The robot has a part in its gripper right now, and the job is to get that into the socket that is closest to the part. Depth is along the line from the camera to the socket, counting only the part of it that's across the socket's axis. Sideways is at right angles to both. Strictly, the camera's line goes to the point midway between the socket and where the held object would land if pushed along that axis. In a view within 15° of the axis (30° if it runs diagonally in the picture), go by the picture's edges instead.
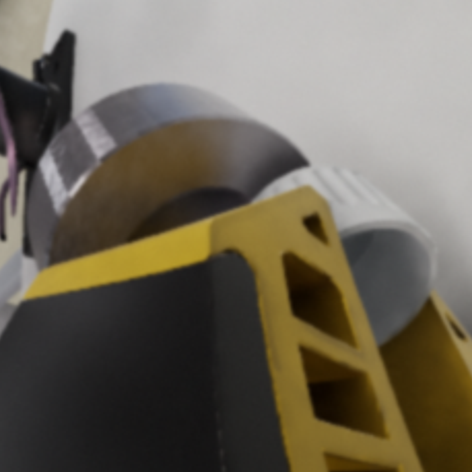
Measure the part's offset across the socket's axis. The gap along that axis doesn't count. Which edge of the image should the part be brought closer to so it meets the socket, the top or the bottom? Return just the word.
bottom
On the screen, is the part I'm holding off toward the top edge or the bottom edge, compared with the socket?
top
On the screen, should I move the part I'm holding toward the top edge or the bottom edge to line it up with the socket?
bottom
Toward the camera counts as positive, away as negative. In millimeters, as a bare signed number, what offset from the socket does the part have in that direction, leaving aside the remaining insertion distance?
-10
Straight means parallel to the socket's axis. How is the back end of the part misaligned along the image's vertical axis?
Tilted down
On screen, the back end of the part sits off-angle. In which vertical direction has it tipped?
Down
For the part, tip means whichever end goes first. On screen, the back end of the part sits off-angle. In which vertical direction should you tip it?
Up
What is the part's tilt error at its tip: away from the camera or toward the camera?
The tip is off by 5.4° away from the camera.
